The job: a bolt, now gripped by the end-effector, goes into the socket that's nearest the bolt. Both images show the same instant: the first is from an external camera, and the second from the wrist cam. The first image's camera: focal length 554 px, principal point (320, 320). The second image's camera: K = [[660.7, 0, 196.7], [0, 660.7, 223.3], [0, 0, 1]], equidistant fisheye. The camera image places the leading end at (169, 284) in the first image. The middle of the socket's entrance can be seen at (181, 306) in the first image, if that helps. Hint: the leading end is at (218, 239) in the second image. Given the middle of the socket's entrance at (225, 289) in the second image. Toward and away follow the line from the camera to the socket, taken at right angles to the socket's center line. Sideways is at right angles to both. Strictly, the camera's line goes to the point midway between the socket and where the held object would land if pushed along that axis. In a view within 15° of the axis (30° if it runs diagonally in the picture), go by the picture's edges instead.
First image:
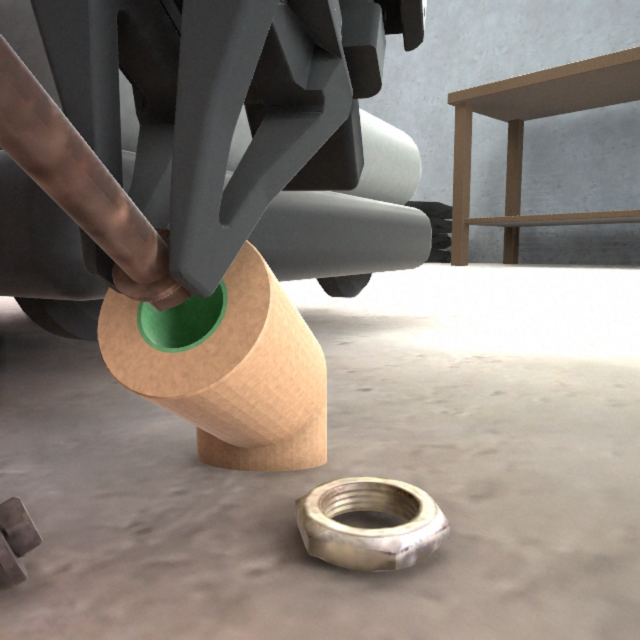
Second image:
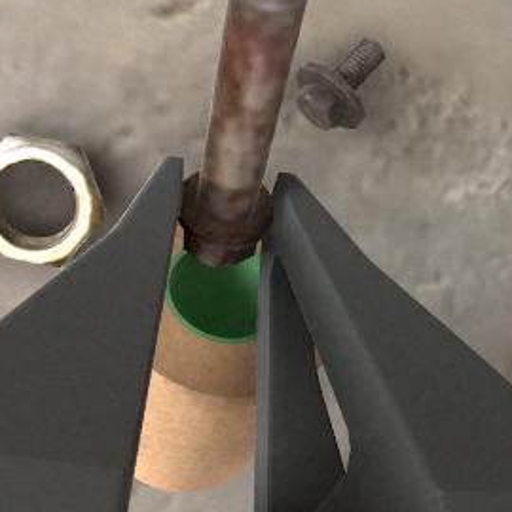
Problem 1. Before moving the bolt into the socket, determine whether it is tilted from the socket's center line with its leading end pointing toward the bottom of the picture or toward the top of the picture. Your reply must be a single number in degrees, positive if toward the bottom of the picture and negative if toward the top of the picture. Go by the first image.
3
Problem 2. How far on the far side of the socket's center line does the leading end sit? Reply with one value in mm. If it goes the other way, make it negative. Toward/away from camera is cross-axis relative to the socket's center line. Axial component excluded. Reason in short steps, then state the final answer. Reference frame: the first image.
The first image: leading end at (169, 284), socket at (181, 306)
The second image: leading end at (218, 239), socket at (225, 289)
Let g be the gap along the axis, d the offset away from the first image's camera, and s the offset downward in the first image
s ≈ -1.9 mm
In the first image it looks 5.5 mm out along the axis: 0.61 g + 0.79 d + 0.01 s = 5.5
In the second image it looks 8.0 mm out along the axis: 0.59 g - 0.29 d + 0.75 s = 8.0
Solving: g = 14.1 mm, d = -3.9 mm
Final answer: -3.9
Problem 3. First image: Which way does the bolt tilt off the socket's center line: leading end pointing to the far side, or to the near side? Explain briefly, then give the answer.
If it were straight, the bolt would be seen about 40° from end-on
It's seen about 37° from end-on
Its tail end leans 40 - 37 = 3° to the near side, so its leading end points to the far side
Final answer: far side
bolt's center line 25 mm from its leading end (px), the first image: (114, 222)
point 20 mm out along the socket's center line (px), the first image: (140, 268)
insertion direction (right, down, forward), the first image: [0.24, 0.40, 0.88]
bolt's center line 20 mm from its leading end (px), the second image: (234, 163)
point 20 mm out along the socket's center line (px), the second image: (248, 226)
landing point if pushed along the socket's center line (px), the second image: (204, 282)
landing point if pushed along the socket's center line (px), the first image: (196, 309)
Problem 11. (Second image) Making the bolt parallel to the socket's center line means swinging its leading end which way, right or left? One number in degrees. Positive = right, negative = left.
-4
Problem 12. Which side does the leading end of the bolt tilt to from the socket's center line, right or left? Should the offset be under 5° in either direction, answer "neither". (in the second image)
neither
